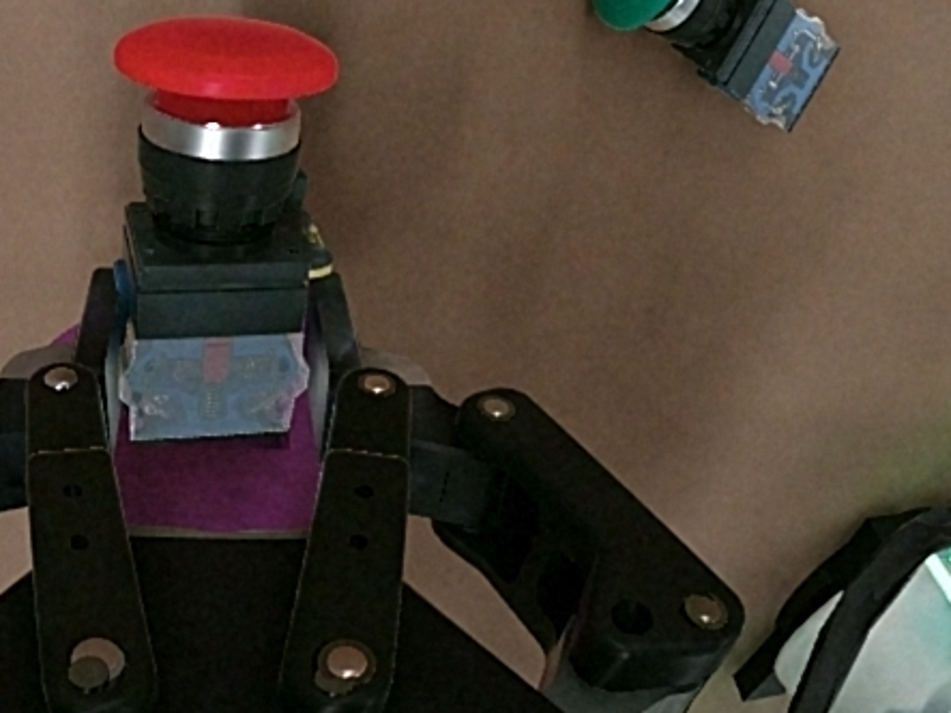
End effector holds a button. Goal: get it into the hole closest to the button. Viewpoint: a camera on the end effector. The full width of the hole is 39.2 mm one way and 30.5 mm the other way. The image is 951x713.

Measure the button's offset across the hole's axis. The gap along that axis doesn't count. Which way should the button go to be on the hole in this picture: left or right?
right
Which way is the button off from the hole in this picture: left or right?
left
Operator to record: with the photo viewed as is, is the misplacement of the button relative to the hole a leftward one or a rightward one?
Leftward
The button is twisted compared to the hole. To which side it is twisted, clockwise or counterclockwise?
Counterclockwise
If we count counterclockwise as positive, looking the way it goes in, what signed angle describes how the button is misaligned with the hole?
11°
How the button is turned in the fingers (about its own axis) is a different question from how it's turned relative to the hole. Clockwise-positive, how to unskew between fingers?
+11°
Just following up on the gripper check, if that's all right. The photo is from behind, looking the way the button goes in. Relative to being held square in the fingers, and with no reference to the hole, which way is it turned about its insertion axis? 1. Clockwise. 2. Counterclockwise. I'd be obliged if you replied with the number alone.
2
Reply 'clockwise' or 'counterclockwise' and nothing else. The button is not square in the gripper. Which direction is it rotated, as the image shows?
counterclockwise
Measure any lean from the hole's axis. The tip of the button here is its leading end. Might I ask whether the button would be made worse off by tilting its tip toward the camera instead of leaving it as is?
Yes
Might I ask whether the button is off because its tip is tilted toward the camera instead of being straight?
Yes
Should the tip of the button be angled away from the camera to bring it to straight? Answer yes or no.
yes
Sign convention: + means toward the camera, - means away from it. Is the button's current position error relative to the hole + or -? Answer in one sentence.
The error is +.
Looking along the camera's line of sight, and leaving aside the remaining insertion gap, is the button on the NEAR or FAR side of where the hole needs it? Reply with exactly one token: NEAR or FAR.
NEAR
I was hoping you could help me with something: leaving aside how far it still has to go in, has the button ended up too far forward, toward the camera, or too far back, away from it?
forward
